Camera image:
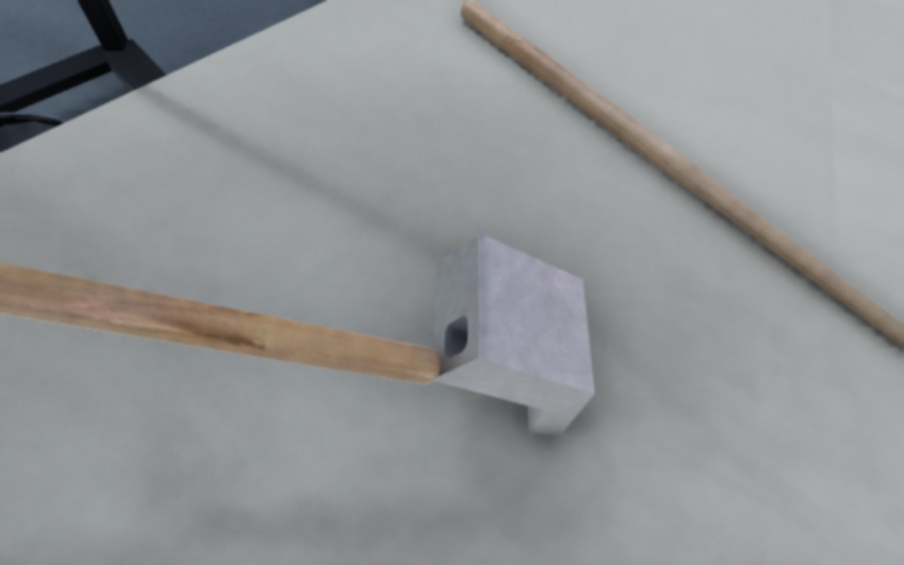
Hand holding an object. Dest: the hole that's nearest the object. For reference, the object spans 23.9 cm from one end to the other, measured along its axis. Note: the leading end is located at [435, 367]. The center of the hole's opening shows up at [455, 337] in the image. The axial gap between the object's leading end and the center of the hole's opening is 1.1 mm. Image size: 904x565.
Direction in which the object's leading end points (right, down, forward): [0.89, 0.22, 0.39]
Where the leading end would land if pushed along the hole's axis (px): [439, 368]

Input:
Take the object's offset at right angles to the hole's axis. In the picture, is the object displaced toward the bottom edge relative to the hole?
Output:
Yes

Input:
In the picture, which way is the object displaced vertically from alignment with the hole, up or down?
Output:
Down

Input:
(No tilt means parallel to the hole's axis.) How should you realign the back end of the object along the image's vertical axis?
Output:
Tilt it up

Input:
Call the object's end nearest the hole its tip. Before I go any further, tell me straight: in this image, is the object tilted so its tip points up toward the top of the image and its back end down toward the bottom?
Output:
Yes

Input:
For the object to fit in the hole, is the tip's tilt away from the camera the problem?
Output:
No

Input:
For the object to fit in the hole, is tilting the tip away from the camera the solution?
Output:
Yes

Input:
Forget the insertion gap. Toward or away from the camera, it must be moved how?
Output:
Toward the camera

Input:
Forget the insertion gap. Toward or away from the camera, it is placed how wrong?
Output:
Too far away from the camera
